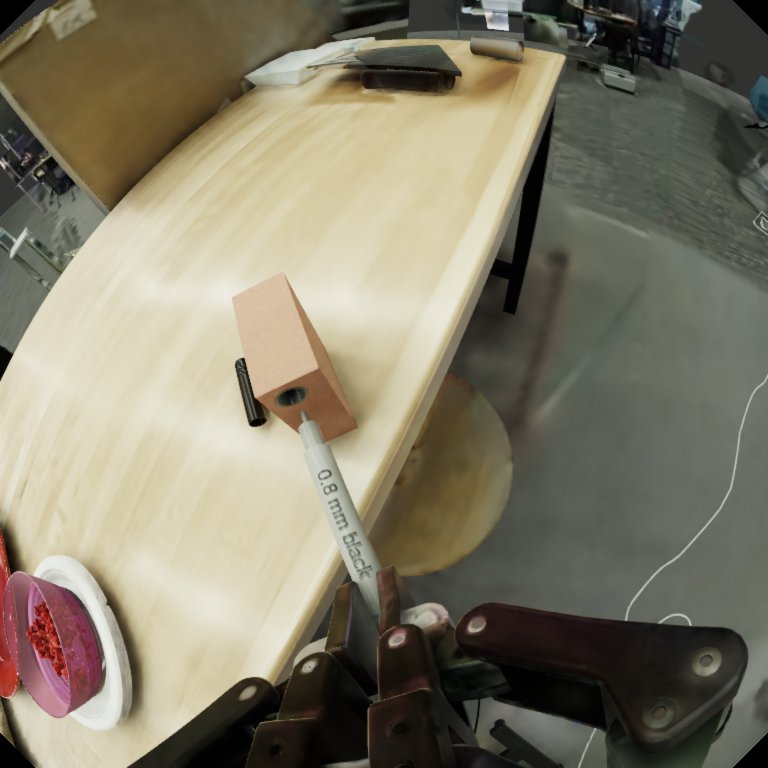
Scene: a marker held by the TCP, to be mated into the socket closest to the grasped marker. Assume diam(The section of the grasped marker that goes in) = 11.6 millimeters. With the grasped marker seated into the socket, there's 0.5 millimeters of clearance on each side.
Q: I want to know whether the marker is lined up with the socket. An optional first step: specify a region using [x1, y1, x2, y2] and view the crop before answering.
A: [220, 350, 380, 510]
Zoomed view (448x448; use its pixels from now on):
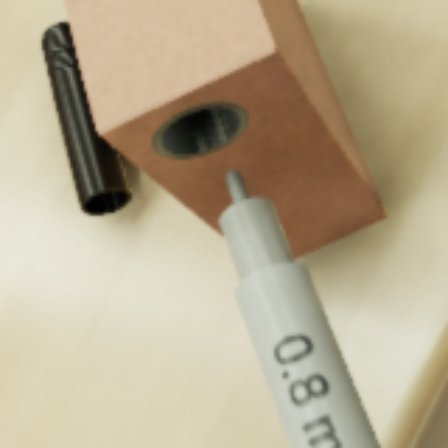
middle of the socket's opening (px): (200, 131)
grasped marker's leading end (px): (231, 170)
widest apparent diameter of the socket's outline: 83 px
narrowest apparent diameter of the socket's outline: 41 px
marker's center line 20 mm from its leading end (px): (270, 279)
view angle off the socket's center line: 61 degrees
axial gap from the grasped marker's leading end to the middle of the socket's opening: 3.2 mm
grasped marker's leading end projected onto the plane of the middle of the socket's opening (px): (225, 153)
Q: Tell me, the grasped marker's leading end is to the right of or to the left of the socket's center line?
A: right
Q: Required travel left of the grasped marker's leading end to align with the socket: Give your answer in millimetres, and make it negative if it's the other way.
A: 2.5
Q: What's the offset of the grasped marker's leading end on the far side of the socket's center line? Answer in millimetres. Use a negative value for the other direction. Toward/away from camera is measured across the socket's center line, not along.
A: 9.4
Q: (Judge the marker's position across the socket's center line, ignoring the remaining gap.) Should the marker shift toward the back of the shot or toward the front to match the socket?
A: Toward the front
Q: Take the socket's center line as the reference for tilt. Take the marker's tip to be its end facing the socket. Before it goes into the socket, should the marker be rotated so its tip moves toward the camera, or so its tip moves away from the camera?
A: It should be rotated so its tip moves toward the camera.
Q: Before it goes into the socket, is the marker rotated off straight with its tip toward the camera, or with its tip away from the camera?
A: It's rotated with its tip away from the camera.
